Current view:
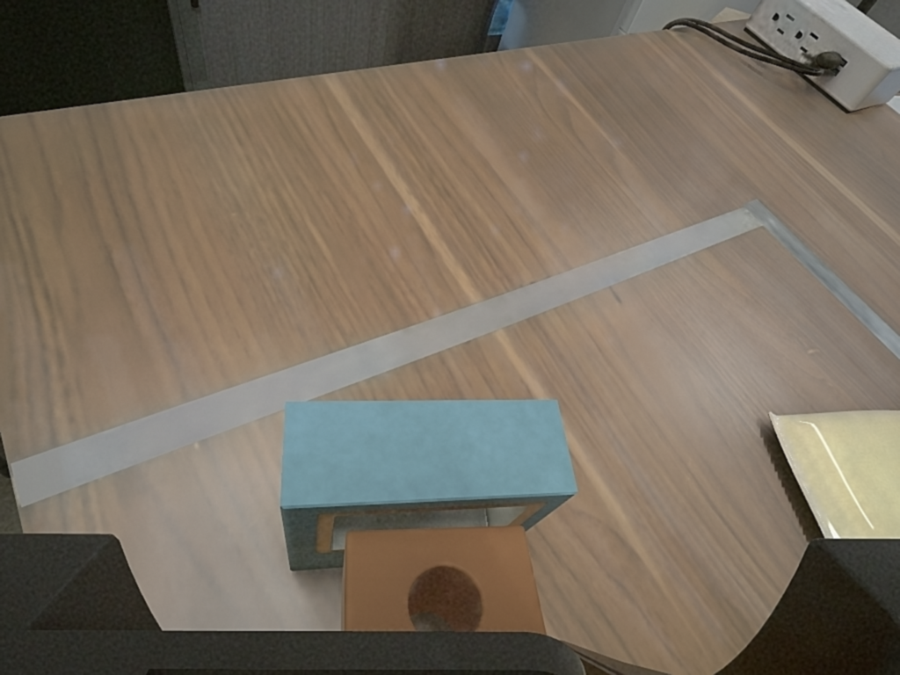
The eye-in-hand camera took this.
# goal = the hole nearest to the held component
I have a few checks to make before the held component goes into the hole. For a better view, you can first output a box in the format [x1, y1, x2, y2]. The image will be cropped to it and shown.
[230, 315, 590, 675]
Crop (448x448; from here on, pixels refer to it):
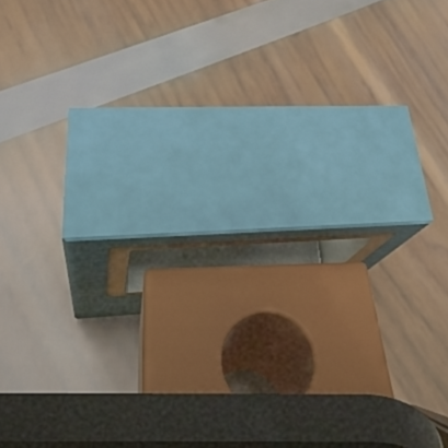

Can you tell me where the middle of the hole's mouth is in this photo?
[241, 267]

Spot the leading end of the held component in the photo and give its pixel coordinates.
[247, 298]

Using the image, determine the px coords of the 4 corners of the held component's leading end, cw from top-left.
[144, 267], [366, 260], [329, 323], [138, 332]

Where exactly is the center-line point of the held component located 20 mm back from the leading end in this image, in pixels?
[254, 382]

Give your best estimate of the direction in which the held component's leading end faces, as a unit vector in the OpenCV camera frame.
[-0.11, -0.73, 0.68]

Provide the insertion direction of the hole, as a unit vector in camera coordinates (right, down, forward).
[-0.11, -0.85, 0.52]

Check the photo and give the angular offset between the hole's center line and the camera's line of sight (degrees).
78°

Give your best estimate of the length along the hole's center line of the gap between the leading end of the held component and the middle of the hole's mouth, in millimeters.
8 mm

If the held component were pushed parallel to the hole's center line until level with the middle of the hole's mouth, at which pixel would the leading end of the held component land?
[244, 267]

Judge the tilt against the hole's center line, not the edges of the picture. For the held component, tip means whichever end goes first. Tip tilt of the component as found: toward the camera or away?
As found, the tip is tilted 12° away from the camera.

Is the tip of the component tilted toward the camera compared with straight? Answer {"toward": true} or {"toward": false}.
{"toward": false}

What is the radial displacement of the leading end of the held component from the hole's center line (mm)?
1 mm
